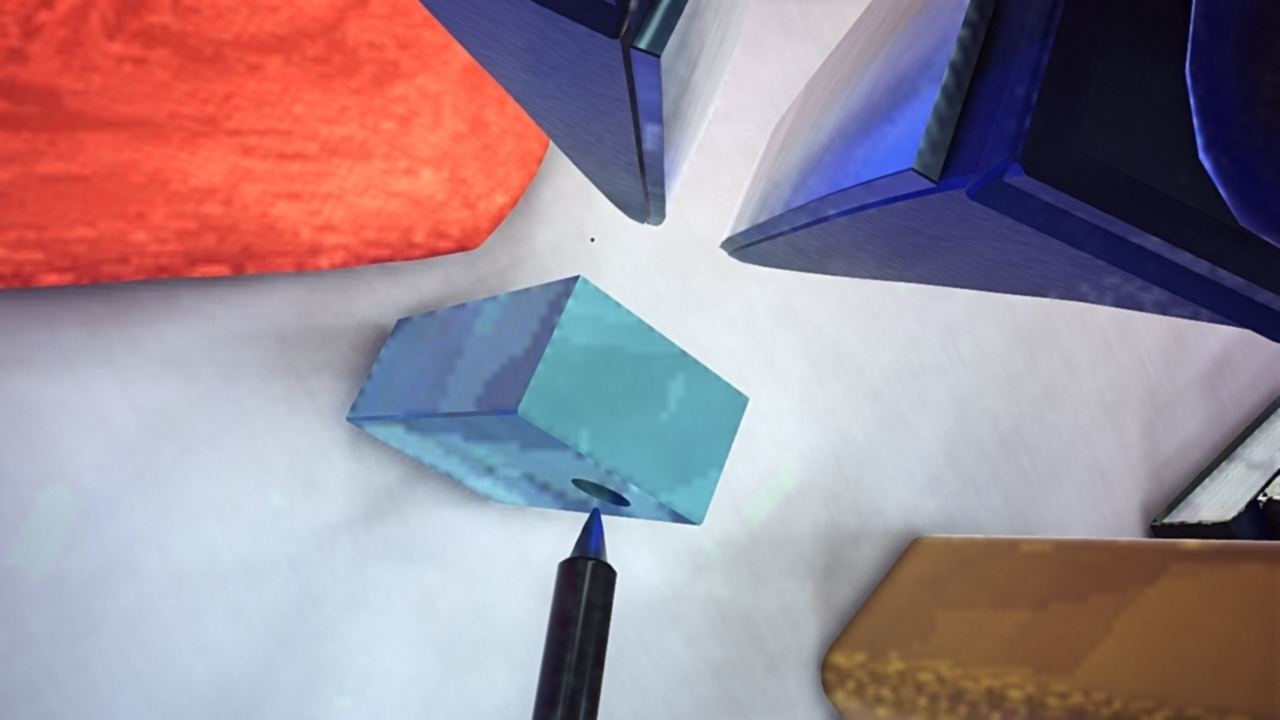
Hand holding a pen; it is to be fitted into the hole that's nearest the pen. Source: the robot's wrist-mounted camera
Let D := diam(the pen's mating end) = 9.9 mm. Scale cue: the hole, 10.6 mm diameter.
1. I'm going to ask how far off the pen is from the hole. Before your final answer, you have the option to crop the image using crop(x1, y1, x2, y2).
crop(440, 410, 720, 690)
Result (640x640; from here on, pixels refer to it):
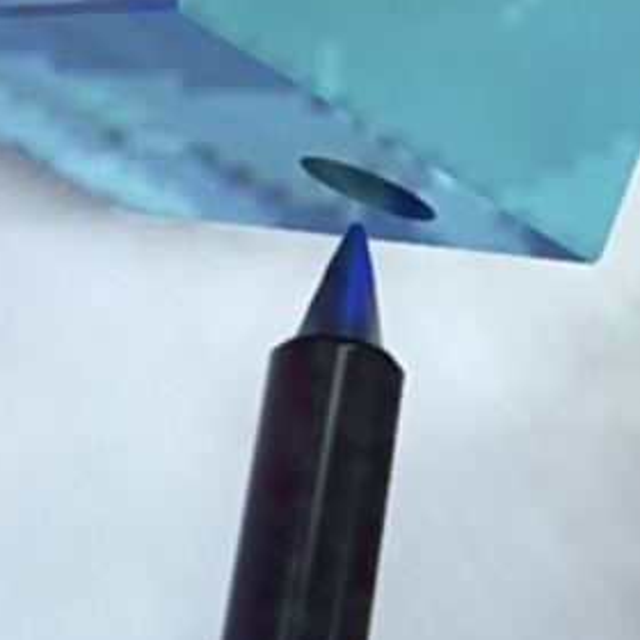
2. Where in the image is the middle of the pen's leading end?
[357, 225]
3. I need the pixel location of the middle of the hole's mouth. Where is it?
[367, 189]
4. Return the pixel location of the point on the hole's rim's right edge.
[436, 218]
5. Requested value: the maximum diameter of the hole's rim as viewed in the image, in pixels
147
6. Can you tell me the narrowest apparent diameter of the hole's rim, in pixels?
31
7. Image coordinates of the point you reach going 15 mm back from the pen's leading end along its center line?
[327, 424]
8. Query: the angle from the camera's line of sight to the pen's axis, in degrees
70
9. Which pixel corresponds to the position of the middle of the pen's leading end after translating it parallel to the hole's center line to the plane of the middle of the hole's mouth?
[366, 203]
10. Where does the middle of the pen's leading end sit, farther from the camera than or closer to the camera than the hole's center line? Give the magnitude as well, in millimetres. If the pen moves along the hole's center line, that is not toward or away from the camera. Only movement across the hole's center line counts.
4.7 mm farther
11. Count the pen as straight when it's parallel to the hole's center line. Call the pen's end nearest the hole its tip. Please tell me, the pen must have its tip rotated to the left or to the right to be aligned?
To the right.
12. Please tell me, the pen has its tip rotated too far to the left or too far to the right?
Too far to the left.
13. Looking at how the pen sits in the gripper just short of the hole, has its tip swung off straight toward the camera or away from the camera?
Its tip has swung 10° away from the camera.
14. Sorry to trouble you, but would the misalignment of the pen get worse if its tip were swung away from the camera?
Yes
